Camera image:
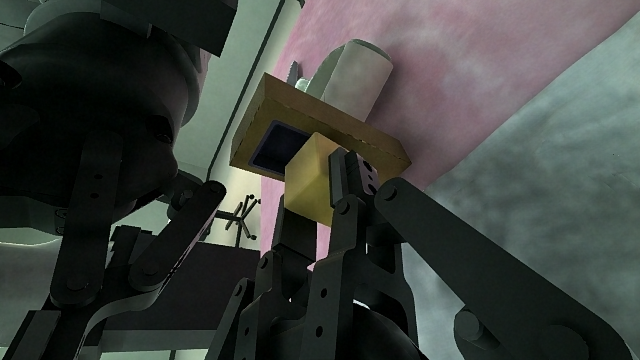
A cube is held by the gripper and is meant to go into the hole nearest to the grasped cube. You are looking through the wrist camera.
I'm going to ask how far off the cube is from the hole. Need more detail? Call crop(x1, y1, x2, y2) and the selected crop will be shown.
crop(160, 80, 370, 290)
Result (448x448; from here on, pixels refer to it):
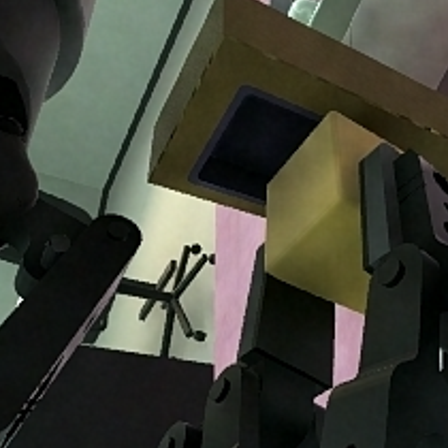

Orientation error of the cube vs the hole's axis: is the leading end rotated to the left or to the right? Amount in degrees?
Right, 5 degrees

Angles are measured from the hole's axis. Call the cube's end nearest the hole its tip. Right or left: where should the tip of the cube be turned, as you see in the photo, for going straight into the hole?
left

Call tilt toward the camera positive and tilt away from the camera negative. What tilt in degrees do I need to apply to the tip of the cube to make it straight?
+4°

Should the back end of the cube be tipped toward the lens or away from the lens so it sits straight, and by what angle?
Away from the lens, 4°

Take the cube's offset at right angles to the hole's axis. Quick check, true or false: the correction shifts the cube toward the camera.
True

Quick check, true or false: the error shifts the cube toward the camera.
False

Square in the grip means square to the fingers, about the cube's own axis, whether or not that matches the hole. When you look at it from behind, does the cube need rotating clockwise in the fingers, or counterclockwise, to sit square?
clockwise

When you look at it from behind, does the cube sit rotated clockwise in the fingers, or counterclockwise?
counterclockwise

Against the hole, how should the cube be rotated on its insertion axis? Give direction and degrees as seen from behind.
Anticlockwise 4°

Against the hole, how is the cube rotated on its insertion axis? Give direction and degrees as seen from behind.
Clockwise 4°
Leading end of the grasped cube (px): x=345, y=174
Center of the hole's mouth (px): x=276, y=158
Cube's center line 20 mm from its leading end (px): x=349, y=225
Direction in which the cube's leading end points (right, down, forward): [-0.05, -0.69, 0.72]
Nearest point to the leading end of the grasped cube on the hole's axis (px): x=277, y=173
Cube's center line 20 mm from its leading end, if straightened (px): x=357, y=228
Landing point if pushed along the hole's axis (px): x=341, y=159
